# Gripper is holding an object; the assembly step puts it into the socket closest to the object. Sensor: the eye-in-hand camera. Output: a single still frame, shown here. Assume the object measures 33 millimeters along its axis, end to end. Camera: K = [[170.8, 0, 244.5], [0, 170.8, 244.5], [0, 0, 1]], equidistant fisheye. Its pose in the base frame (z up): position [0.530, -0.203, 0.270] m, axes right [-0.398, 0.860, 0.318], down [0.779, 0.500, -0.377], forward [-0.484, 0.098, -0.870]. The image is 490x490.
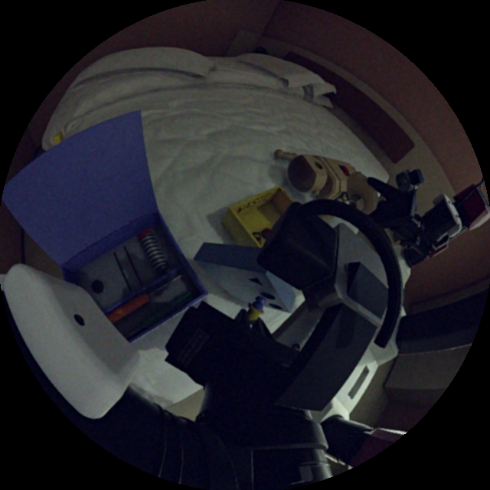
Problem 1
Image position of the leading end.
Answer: [262, 297]

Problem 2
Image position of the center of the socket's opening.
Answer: [267, 295]

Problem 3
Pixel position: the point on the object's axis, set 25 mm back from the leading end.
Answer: [251, 316]

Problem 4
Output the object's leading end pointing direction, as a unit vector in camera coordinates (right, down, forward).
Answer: [0.49, -0.87, 0.06]

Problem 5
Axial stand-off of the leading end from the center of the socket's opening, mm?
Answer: 6.2 mm

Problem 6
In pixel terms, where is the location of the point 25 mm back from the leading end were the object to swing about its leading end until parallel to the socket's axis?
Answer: [253, 318]

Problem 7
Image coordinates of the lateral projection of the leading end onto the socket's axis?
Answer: [265, 300]

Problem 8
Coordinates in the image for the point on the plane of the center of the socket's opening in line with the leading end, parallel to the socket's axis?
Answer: [264, 292]

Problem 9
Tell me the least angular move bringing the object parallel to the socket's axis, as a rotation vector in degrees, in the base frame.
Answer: [0, -26, 0]

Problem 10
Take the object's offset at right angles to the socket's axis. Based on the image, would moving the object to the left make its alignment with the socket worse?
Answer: Yes

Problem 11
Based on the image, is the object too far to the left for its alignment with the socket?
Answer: Yes

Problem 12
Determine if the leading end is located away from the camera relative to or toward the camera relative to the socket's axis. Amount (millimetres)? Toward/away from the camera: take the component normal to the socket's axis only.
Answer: Unclear from this view: probably between 14.0 mm toward and 4.0 mm away. I'd look again from closer, or from another side.

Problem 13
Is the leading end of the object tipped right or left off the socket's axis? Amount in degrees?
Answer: Right, 9°

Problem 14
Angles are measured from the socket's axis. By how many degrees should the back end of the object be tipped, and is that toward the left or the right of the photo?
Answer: 9°, toward the right.

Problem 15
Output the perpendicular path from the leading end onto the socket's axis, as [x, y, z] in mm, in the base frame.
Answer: [0.0, 6.5, -5.6]

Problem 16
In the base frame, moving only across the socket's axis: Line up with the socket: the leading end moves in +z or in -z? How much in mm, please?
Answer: Unclear from this view: probably between 9.0 mm -z and 3.0 mm +z. A closer look or another angle would help.

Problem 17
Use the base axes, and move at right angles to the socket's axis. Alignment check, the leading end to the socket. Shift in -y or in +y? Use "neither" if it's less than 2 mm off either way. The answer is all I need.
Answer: +y

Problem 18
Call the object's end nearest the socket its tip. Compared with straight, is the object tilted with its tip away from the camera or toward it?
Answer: It's tilted with its tip toward the camera.

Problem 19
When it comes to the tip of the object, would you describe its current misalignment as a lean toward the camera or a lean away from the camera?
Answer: Toward
